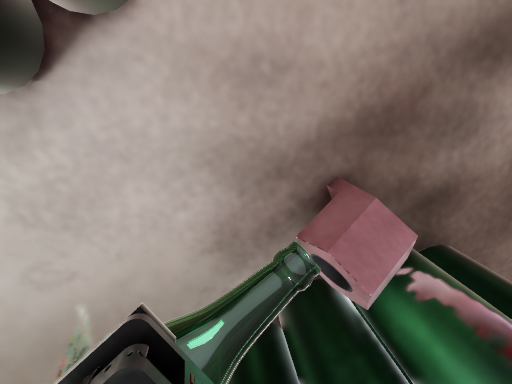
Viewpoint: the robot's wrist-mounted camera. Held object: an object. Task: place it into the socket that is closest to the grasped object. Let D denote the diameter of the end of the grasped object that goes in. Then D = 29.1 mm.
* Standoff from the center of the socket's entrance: 2.6 mm

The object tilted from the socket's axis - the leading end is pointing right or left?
Right

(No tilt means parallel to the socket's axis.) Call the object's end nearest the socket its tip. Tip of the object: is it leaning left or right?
Right.
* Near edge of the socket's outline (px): (335, 268)
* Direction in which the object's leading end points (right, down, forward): [0.76, -0.65, 0.07]

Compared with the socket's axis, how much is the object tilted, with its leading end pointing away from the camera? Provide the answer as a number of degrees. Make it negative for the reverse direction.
-9
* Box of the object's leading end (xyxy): [294, 239, 321, 271]

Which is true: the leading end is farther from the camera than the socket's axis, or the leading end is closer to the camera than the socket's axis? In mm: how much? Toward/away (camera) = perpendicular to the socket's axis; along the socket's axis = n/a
Hard to tell from this view: somewhere between 6.0 mm closer and 6.0 mm farther. I'd look again from closer, or from another side.
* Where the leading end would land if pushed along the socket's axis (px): (310, 252)
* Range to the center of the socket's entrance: 17.1 cm
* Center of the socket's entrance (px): (330, 272)
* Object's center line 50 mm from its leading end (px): (250, 306)
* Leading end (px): (307, 255)
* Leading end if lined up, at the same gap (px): (327, 275)
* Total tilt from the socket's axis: 11°
